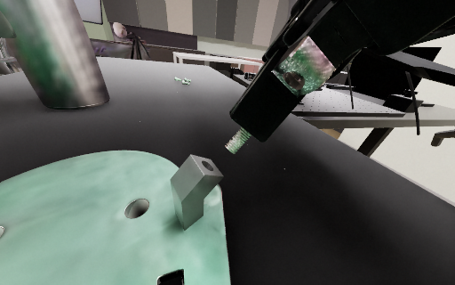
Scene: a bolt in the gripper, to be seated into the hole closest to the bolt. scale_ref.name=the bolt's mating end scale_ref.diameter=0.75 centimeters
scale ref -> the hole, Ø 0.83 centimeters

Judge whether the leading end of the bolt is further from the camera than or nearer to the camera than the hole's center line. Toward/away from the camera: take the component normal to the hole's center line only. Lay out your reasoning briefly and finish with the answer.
Leading end at x=230, y=149, hole at x=207, y=165
Gap along the axis ≈ 14.7 mm
Pushed straight in, it lands at x=213, y=168
Its miss has a component of 2.0 px further from the camera
Scale that way ≈ 0.63 px/mm
Offset = 2.0 / 0.63 = 3.2 mm
Answer: further
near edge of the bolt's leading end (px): x=229, y=150
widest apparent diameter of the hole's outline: 15 px
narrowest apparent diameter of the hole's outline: 5 px
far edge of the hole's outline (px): x=209, y=163
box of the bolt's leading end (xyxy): [225, 145, 235, 154]
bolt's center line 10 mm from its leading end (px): x=241, y=136
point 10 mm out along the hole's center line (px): x=219, y=152
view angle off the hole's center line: 69°
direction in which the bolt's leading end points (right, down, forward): [-0.65, 0.74, 0.15]
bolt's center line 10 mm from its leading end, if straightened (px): x=241, y=136
